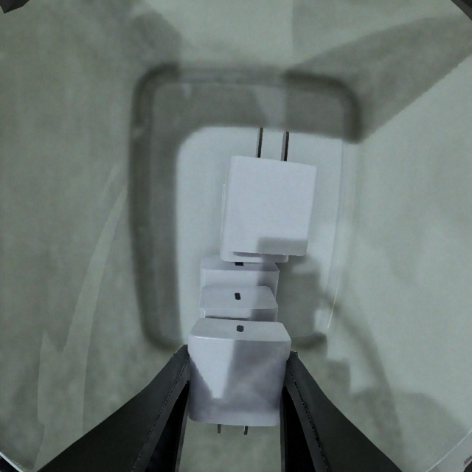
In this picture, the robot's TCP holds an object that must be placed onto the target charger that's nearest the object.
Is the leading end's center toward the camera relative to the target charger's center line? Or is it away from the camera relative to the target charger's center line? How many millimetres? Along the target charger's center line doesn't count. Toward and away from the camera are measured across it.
0 mm

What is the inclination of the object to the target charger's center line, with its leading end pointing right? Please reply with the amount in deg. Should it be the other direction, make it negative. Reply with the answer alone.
4

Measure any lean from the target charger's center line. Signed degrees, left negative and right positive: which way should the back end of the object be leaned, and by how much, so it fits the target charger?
+4°

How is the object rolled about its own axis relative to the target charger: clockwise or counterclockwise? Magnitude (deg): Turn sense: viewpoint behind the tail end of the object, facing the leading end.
clockwise, 1 degree

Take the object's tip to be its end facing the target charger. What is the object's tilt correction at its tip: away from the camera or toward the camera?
The tip needs 18° toward the camera.

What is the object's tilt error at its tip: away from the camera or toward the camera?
The tip is off by 18° away from the camera.
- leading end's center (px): (237, 360)
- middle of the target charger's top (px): (237, 342)
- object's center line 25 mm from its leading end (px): (236, 386)
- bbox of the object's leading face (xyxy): [198, 316, 280, 395]
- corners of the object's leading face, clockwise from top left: (200, 316), (280, 321), (272, 395), (198, 391)
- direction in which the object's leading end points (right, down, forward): [0.03, 0.06, 1.00]
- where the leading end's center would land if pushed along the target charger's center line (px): (235, 343)
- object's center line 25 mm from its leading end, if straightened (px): (242, 399)
